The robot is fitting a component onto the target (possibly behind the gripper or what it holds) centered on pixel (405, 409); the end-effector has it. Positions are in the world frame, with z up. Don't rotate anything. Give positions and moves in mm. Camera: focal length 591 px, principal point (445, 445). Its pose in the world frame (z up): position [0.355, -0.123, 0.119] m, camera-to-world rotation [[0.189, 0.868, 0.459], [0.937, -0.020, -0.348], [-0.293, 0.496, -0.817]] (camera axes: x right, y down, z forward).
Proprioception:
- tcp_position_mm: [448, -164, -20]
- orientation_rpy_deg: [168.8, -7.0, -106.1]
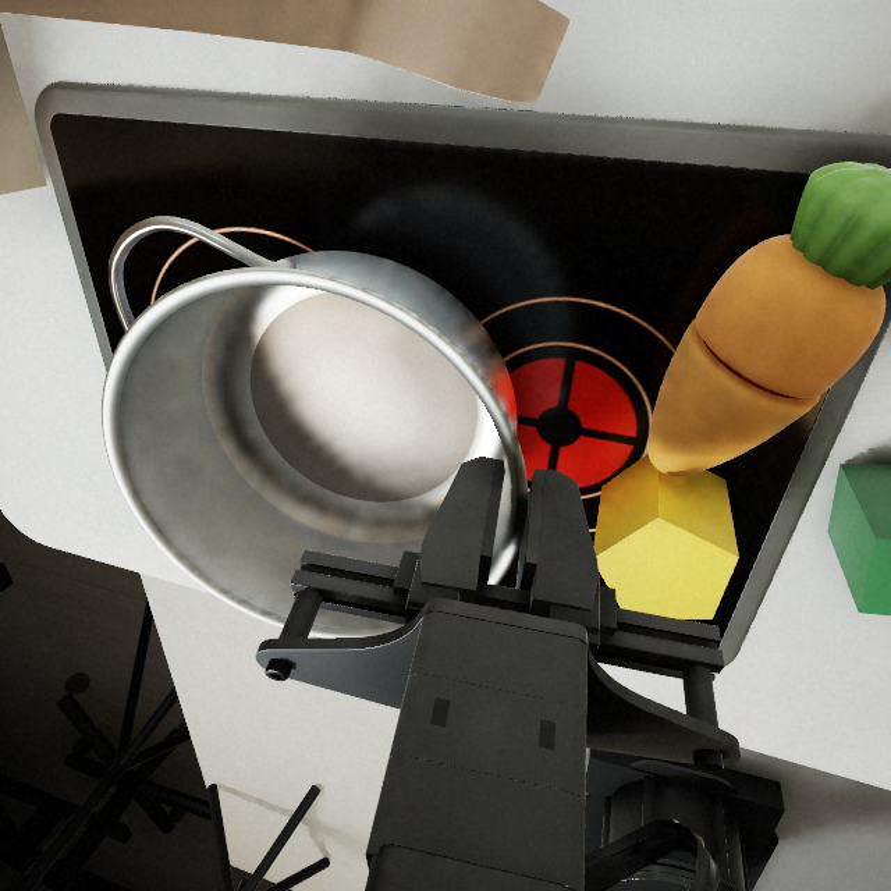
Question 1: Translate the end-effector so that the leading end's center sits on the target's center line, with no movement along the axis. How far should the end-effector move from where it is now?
[8, 10, 0]
